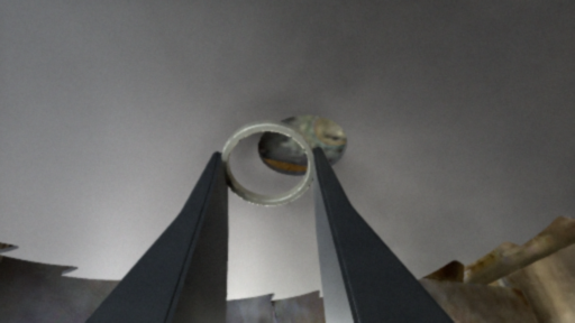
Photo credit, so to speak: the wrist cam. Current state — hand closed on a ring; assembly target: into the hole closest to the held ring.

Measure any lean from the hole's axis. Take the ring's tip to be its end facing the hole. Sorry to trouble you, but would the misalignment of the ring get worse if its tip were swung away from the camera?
Yes
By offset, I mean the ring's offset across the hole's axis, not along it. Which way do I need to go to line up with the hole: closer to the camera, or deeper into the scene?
Deeper into the scene.
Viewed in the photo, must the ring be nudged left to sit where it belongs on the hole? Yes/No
No
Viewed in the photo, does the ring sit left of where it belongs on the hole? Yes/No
Yes
